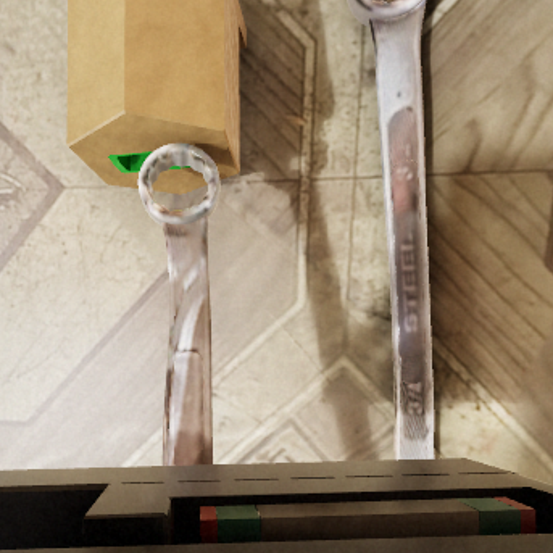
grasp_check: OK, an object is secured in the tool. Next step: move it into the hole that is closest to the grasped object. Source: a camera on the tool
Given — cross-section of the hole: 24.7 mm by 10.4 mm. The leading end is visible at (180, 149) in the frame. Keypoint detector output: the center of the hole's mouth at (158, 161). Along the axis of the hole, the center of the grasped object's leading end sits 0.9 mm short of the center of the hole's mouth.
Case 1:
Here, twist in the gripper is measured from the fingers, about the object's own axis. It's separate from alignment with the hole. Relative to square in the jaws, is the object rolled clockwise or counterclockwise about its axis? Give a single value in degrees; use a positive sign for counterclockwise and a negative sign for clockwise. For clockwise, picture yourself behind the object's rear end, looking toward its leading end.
3
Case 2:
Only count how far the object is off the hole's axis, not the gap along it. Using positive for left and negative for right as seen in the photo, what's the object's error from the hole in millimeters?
-6.5 mm
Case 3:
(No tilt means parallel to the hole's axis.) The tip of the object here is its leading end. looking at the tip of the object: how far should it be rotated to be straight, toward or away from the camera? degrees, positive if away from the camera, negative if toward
-3°
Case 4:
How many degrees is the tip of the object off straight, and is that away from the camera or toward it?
3°, away from the camera
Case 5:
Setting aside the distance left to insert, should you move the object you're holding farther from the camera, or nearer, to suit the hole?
Farther
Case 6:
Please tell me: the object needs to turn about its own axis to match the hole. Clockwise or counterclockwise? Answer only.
counterclockwise
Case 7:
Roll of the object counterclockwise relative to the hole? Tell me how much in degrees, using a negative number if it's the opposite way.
-12
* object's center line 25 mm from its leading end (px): (180, 231)
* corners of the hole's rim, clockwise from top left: (114, 156), (192, 149), (200, 165), (127, 171)
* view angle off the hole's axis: 65 degrees
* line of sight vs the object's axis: 60 degrees
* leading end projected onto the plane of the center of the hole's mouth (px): (180, 146)
